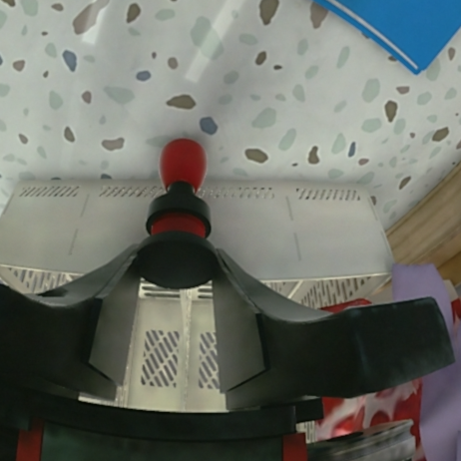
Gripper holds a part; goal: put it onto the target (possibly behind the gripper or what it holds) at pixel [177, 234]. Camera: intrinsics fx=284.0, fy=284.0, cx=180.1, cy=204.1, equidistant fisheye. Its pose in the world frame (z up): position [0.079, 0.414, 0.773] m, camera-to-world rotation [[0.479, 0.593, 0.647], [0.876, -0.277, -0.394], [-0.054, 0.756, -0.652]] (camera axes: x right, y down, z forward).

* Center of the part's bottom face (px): [176, 257]
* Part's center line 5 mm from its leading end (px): [176, 266]
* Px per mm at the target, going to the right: 1.7
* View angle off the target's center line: 55 degrees
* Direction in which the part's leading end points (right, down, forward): [0.04, -0.67, 0.75]
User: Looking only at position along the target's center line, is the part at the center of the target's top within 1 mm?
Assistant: No
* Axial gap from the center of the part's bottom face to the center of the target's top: 24.1 mm
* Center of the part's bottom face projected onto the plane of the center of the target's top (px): [179, 218]
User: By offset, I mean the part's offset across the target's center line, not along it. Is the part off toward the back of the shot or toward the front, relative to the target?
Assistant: Toward the front
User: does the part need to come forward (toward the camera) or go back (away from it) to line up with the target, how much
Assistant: back, 14.6 mm
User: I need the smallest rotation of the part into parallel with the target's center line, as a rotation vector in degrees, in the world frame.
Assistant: [4, 6, 0]
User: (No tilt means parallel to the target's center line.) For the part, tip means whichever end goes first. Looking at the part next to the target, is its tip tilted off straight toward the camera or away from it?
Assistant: Its tip is tilted off away from the camera.
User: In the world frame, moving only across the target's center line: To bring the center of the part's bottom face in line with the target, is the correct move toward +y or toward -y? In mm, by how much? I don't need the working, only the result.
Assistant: 7.9 mm -y
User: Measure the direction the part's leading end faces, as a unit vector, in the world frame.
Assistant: [0.11, -0.07, -0.99]
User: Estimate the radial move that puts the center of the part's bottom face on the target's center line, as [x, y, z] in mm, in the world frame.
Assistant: [12.3, -7.9, 0.0]
